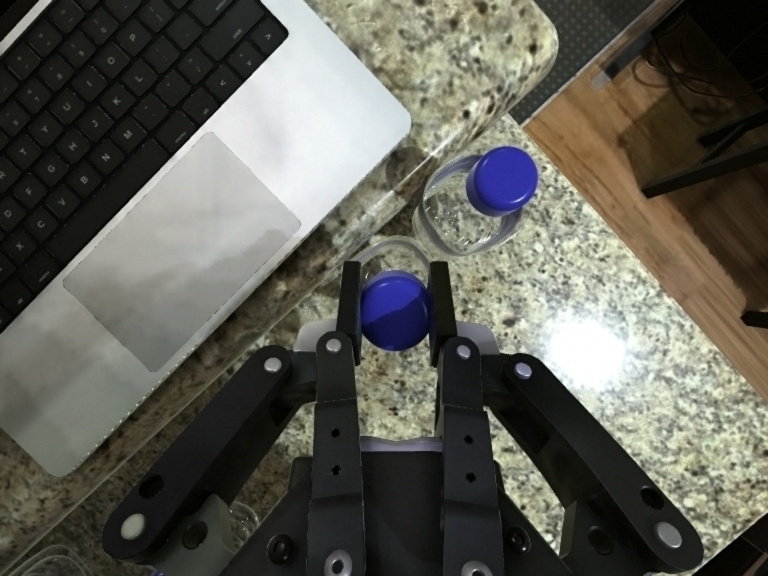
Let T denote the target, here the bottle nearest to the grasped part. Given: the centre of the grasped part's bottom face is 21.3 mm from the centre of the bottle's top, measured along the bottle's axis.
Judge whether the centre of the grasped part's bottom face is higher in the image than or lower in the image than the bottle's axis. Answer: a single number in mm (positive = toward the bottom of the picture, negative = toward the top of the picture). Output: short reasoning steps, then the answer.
Leading end at (394, 305), bottle at (394, 293)
Gap along the axis ≈ 21.3 mm
Pushed straight on, it lands at (394, 301)
Its miss has a component of 8.2 px toward the bottom of the picture
Scale that way ≈ 2.01 px/mm
Offset = 8.2 / 2.01 = 4.1 mm
Answer: 4.1
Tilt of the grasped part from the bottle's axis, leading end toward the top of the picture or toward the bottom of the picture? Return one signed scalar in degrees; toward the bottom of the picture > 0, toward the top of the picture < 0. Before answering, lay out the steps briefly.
Leading end at (394, 305)
20 mm back along its center line: (395, 316)
If it were straight, that would be at (395, 309)
The difference has a component of 7.1 px toward the bottom of the picture
At about 2.59 px/mm, that's 7.1 / 2.59 = 2.7 mm
Its rear end leans asin(2.7 / 20) = 8° that way, so its leading end points toward the top of the picture
Answer: -8
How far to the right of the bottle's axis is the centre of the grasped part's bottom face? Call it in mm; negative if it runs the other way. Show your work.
Leading end at (394, 305), bottle at (394, 293)
Gap along the axis ≈ 21.3 mm
Pushed straight on, it lands at (394, 301)
Its miss has a component of 0.6 px left
Scale that way ≈ 2.02 px/mm
Offset = 0.6 / 2.02 = 0.3 mm
Answer: -0.3
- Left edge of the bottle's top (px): (368, 293)
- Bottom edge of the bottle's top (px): (394, 319)
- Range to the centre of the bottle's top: 18.3 cm
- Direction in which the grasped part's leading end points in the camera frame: [0.02, -0.18, 0.98]
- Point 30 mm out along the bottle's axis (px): (396, 297)
